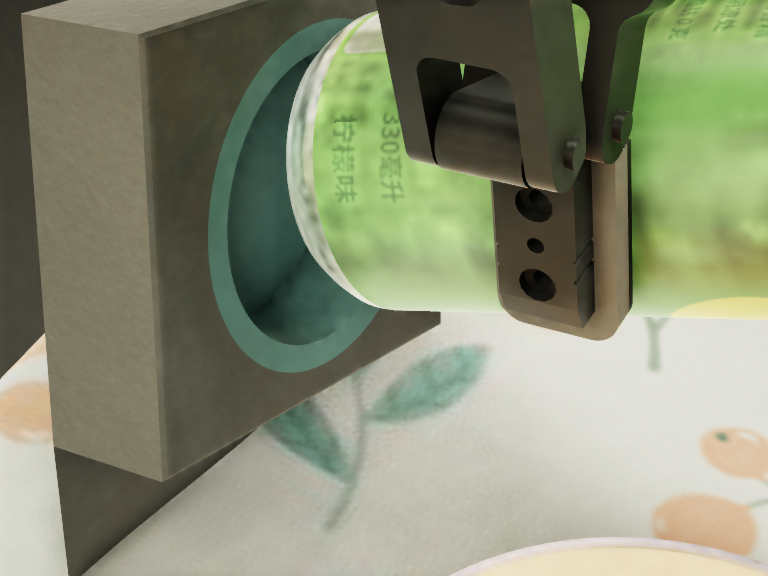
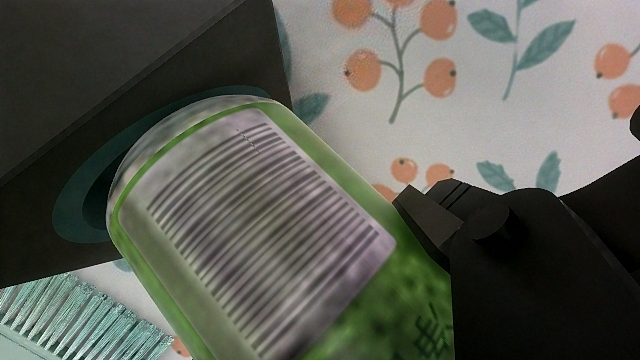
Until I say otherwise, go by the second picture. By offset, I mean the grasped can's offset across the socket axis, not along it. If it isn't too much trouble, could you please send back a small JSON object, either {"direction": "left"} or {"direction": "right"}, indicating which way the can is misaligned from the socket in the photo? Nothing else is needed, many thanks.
{"direction": "right"}
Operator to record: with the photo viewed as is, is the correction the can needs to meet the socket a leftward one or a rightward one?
Leftward
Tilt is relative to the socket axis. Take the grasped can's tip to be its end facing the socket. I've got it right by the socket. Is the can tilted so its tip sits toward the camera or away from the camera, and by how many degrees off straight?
Tip away from the camera, 11°
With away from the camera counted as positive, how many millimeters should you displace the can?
8 mm
